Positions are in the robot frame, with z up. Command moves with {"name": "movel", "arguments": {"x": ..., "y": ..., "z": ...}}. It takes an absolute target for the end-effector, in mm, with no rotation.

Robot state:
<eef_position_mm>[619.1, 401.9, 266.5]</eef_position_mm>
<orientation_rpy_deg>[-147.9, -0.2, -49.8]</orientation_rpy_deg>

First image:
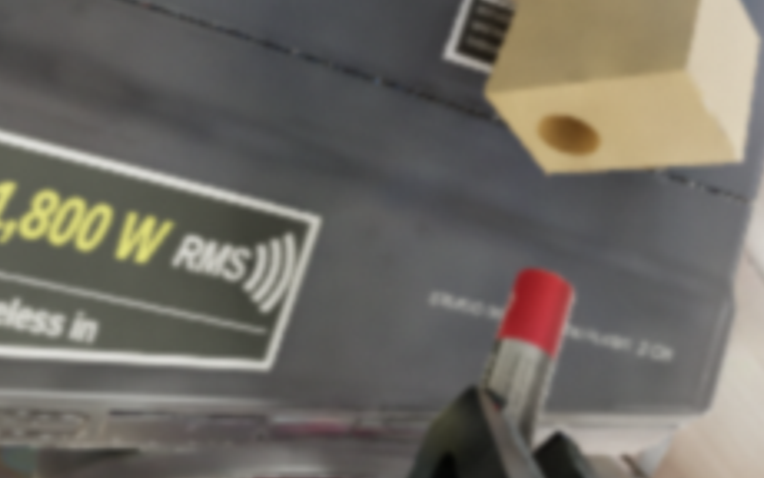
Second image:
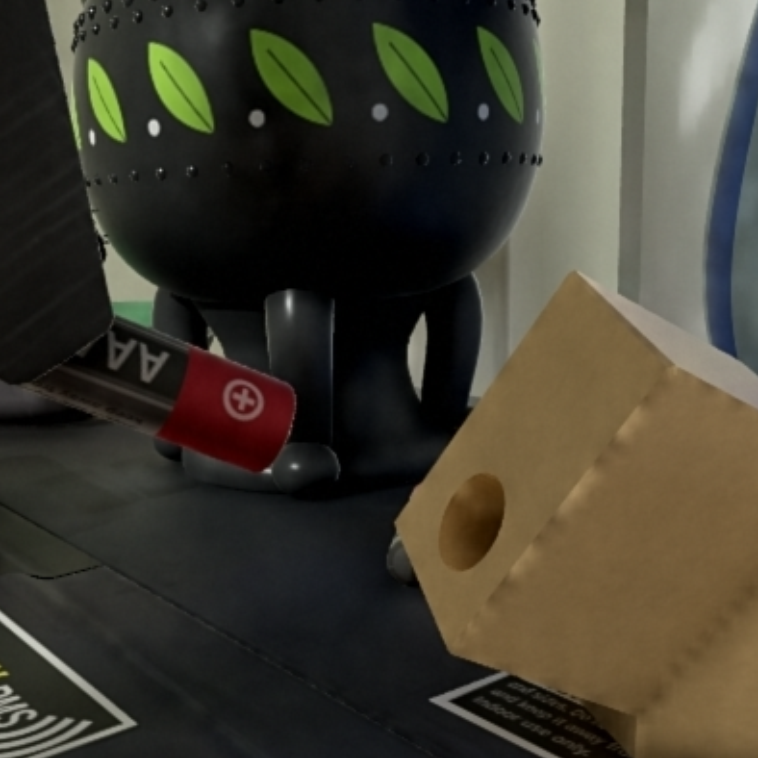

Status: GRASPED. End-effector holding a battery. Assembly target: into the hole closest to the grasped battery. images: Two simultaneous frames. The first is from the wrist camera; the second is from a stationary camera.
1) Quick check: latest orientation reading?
[-147.9, -0.2, -49.8]
